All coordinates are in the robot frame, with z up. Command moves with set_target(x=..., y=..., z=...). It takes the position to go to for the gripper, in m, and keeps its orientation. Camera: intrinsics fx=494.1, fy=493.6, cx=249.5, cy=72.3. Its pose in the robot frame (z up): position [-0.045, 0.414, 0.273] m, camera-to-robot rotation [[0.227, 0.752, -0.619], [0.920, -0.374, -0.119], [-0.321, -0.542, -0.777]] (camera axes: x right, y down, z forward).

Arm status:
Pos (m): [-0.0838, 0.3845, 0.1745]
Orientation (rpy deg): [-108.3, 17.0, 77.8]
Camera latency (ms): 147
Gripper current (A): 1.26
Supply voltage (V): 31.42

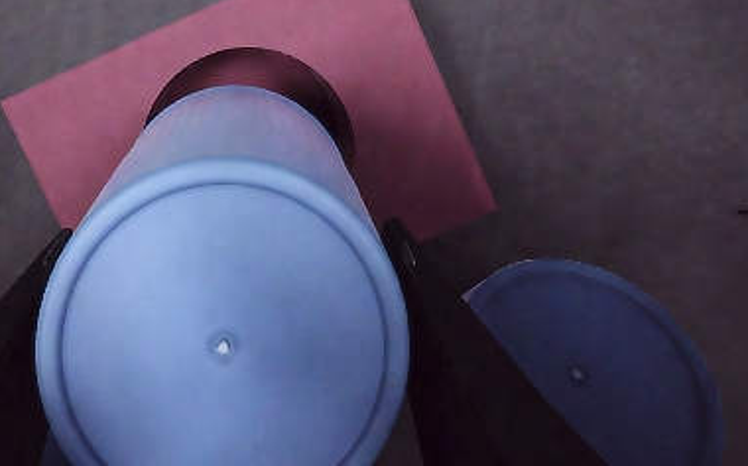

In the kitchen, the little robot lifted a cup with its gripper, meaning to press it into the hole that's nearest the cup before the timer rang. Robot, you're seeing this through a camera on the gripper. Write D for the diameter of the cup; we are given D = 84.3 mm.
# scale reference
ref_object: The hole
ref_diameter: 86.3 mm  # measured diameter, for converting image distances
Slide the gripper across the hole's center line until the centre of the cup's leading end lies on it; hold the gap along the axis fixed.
set_target(x=-0.0919, y=0.3938, z=0.1805)
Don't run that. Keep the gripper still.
set_target(x=-0.0838, y=0.3845, z=0.1745)
